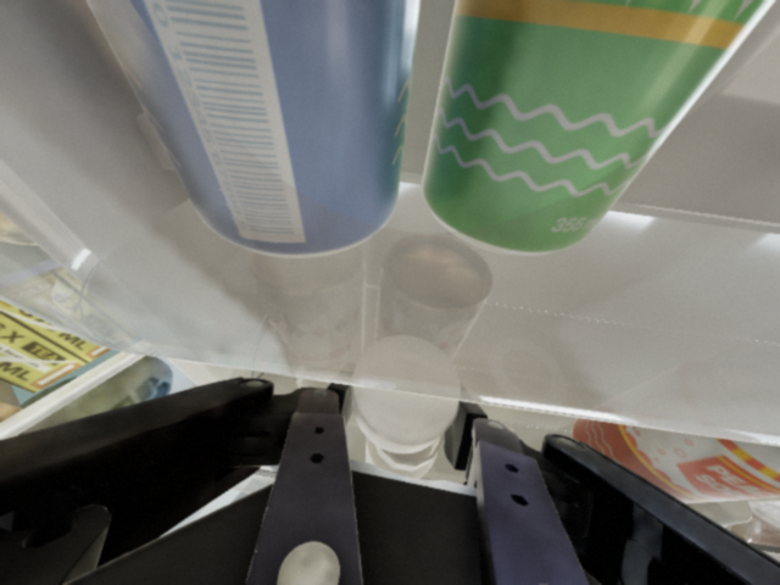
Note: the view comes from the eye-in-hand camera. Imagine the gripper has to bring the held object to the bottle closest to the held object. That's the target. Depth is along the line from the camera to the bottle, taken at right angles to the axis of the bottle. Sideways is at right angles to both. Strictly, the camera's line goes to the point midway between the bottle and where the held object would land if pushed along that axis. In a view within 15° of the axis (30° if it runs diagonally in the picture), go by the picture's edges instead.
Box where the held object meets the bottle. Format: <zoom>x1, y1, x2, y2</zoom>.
<zoom>280, 270, 480, 470</zoom>
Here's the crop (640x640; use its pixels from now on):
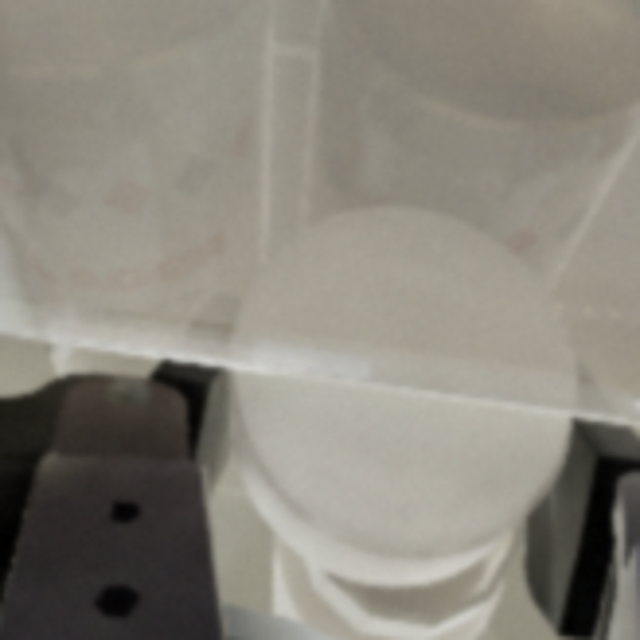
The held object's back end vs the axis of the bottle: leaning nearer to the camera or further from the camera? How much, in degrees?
3 degrees nearer
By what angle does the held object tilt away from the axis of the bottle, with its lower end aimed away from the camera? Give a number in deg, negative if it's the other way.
3
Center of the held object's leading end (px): (387, 404)
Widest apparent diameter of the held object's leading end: 330 px
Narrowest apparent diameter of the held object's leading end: 307 px
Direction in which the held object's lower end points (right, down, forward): [-0.09, 0.63, 0.77]
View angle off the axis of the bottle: 18 degrees
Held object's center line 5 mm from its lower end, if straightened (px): (392, 390)
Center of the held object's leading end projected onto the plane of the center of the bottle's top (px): (364, 473)
